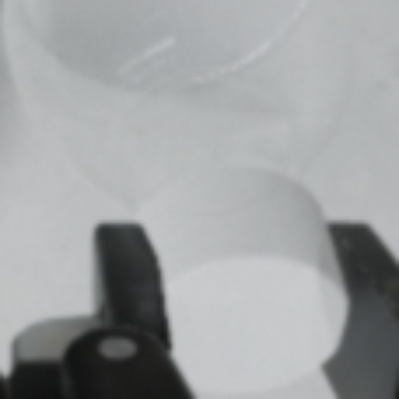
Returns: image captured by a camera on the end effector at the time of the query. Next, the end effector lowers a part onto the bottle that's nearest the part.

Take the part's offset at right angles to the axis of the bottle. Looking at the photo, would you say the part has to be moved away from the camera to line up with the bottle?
No

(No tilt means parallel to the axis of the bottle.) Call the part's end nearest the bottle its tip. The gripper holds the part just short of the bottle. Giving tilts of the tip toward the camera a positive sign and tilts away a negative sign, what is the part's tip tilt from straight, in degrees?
+8°
